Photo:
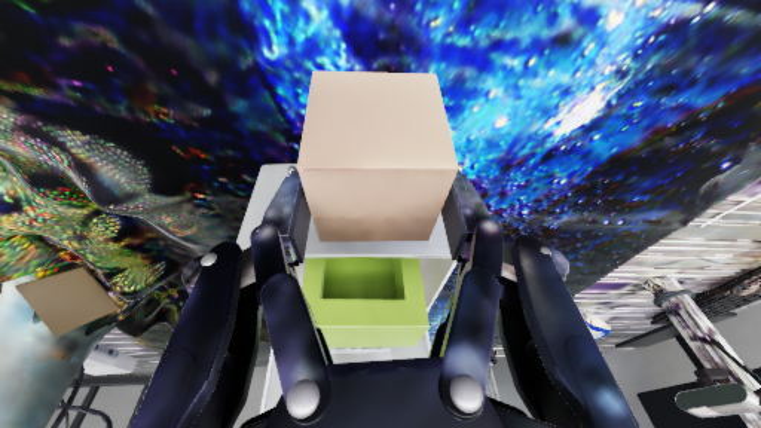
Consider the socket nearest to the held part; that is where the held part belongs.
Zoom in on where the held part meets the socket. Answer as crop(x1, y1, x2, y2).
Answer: crop(210, 40, 530, 360)
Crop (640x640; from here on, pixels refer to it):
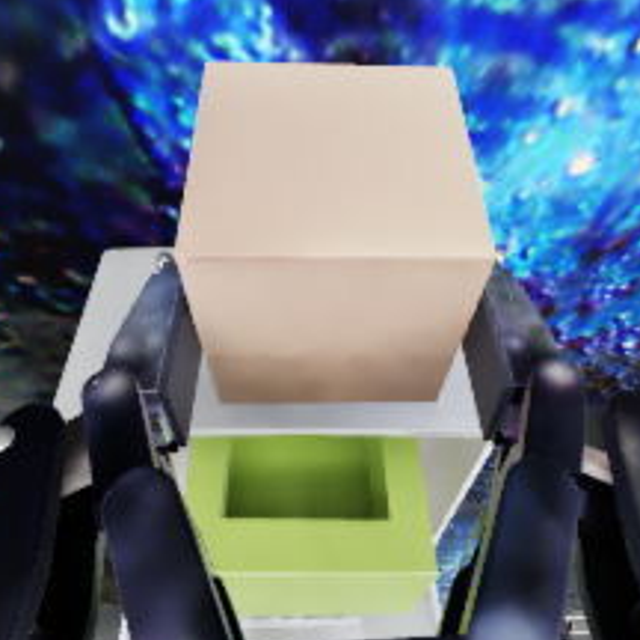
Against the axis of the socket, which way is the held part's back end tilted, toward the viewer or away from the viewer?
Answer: toward
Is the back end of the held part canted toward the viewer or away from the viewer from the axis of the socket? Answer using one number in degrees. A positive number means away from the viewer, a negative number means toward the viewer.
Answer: -9
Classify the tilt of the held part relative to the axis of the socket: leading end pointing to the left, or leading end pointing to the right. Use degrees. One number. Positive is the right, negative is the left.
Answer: 4
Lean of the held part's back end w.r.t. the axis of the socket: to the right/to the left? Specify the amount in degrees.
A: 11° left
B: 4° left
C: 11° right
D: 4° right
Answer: B
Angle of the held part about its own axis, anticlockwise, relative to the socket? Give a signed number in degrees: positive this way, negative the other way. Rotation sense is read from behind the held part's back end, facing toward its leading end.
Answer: 0
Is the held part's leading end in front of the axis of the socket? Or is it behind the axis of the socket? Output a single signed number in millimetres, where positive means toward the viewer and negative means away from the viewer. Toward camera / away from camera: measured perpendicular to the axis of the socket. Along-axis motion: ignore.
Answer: -0.4
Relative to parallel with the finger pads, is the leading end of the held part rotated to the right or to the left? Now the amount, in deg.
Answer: 2° left
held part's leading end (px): [326, 313]
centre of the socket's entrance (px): [306, 443]
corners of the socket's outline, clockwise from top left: [233, 376], [375, 382], [390, 520], [219, 518]
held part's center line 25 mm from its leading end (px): [329, 256]
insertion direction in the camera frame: [-0.13, 0.65, 0.75]
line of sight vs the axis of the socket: 31°
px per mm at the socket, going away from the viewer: 2.2
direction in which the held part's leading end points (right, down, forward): [-0.05, 0.53, 0.84]
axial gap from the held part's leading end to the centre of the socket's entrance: 72.6 mm
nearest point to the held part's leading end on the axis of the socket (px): [327, 314]
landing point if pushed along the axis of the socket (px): [305, 442]
